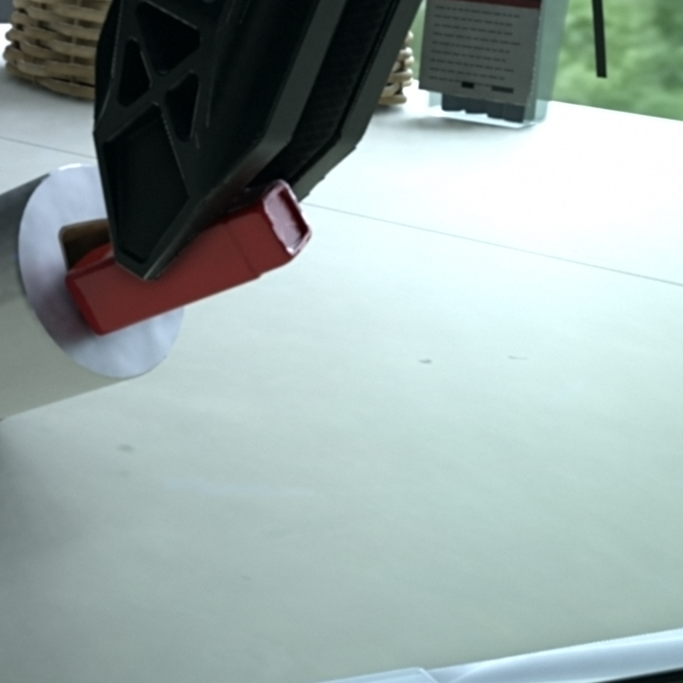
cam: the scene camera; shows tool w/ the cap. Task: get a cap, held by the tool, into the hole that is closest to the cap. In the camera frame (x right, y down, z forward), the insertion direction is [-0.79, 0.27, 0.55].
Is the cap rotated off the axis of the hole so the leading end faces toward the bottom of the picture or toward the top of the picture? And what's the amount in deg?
1° down
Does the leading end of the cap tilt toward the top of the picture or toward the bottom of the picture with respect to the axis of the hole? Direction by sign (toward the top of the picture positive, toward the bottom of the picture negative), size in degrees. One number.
-1
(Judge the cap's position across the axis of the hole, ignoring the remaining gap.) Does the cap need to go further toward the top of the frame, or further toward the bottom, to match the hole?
Further toward the top
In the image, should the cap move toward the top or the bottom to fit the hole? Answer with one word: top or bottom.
top
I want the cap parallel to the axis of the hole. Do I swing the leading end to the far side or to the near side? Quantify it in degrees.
6° to the far side
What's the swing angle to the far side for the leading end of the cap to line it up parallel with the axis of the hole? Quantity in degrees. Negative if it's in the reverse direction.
+6
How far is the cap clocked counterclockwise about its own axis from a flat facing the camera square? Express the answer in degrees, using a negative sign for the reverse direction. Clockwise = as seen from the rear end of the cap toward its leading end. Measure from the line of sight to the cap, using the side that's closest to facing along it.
+15
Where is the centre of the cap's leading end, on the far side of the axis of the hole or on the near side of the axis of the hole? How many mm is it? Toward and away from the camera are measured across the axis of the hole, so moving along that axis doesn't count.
4.8 mm to the near side
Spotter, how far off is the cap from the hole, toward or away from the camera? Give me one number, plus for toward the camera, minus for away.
+4.8 mm
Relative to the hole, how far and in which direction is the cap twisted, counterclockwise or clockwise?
It's twisted 21° counterclockwise.
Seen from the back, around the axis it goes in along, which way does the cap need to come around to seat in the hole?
Clockwise
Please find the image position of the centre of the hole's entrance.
[106, 270]
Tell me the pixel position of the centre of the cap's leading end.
[97, 292]
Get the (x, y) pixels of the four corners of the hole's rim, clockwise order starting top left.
[57, 229], [126, 218], [153, 308], [85, 325]
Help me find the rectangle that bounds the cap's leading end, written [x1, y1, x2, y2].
[59, 245, 132, 341]
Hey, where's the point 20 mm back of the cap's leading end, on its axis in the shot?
[202, 252]
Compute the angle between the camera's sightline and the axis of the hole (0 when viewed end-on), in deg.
46
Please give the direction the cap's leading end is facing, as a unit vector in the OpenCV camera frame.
[-0.84, 0.31, 0.45]
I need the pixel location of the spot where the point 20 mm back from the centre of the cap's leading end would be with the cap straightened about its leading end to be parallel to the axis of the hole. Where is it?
[194, 257]
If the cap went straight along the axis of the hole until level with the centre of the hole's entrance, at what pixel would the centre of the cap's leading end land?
[91, 294]
